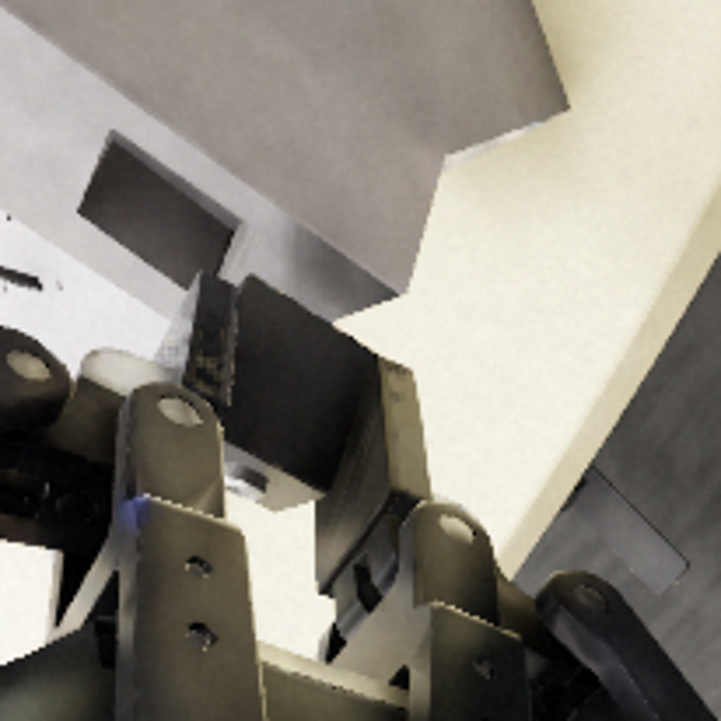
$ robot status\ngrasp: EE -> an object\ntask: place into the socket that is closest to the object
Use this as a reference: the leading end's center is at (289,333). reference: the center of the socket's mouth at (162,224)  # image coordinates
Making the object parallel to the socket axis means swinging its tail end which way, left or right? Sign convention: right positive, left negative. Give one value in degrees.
1
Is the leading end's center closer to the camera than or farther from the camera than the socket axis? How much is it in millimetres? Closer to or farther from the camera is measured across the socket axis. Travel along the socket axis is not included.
0 mm
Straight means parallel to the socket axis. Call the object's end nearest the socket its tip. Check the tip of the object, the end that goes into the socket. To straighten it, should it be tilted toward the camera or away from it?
Away from it
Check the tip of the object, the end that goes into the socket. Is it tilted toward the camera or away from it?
Toward the camera
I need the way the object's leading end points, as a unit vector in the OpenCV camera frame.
[0.32, -0.80, 0.50]
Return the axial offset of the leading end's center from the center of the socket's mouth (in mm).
10 mm
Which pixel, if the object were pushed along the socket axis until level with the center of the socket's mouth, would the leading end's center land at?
(307,282)
